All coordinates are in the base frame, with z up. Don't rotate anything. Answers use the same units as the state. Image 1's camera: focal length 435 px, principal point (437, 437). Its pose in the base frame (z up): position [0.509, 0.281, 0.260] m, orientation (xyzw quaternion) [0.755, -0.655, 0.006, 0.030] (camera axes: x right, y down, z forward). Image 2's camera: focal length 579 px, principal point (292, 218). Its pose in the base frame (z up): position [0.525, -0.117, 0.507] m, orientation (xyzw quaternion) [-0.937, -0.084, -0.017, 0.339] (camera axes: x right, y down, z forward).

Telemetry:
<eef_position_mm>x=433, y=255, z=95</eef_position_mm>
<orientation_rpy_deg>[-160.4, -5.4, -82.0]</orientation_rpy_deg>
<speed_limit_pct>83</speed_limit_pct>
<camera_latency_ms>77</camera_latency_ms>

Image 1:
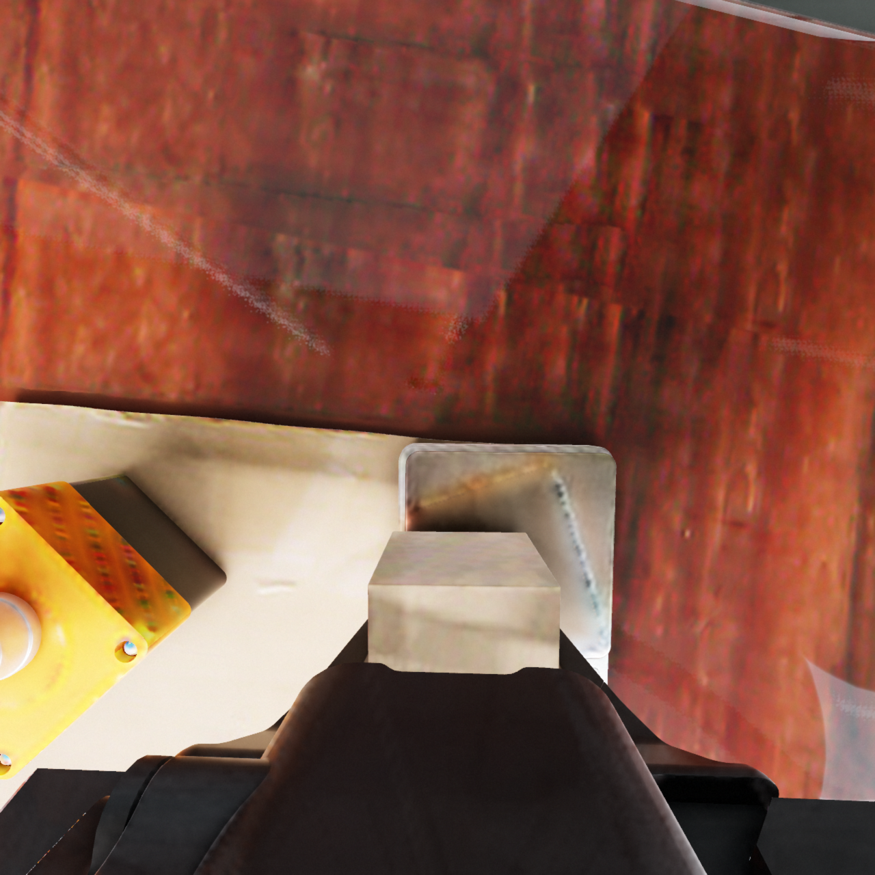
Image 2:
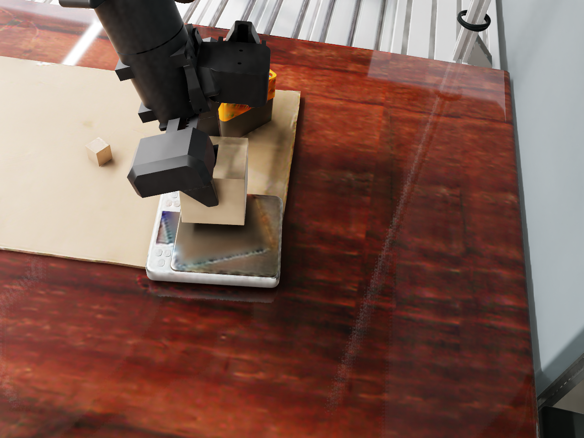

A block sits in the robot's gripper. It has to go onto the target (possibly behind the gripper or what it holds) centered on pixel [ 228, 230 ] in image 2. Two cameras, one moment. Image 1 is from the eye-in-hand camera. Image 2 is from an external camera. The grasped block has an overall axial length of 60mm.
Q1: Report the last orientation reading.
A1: [-160.4, -5.4, -82.0]

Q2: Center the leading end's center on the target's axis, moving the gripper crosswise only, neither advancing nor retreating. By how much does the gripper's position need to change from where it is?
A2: x=18, y=-24, z=0

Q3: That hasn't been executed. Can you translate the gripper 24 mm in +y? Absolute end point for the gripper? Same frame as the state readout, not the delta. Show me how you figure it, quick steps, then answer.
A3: Now at x=433, y=255, z=95
Move by x=0, y=24, z=0
x: 433 + 0 = 433
y: 255 + 24 = 279
z: 95 + 0 = 95
Final answer: x=433, y=279, z=95
